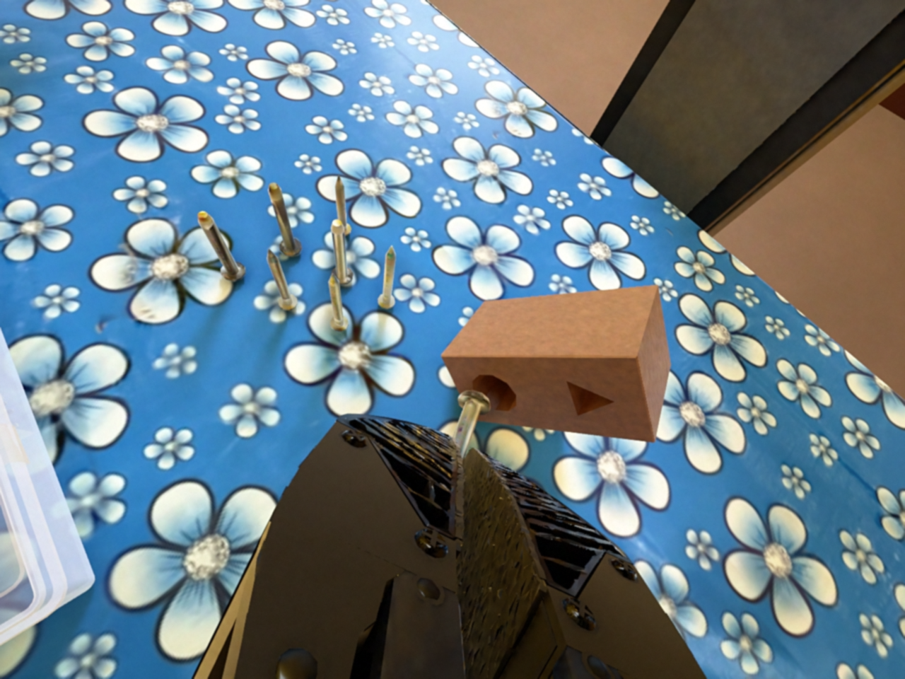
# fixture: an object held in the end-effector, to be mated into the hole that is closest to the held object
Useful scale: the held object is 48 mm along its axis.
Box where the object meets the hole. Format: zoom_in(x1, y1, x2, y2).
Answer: zoom_in(400, 330, 530, 460)
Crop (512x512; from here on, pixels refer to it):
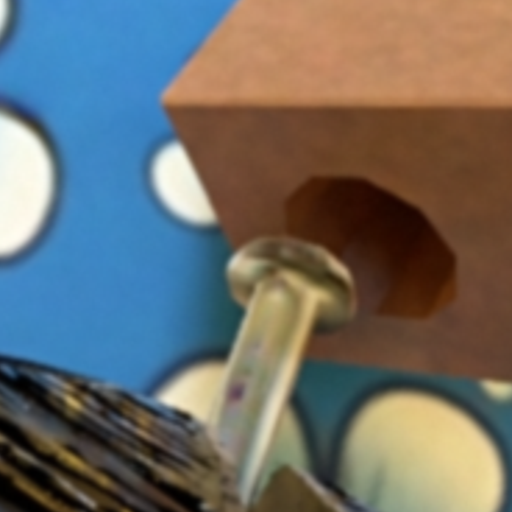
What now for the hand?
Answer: Tilt the object's tail end 11 deg to the left, pivoting on its leading end. Shift the object 4.3 mm to the right and 6.0 mm nearer to the camera. Then push it straight in.
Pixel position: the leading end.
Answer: (300, 264)
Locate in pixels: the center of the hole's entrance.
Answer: (369, 249)
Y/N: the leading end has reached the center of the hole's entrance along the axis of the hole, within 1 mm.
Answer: Yes
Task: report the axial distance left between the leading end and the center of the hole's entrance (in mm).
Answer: 0.9
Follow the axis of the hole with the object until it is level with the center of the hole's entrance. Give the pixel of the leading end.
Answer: (304, 257)
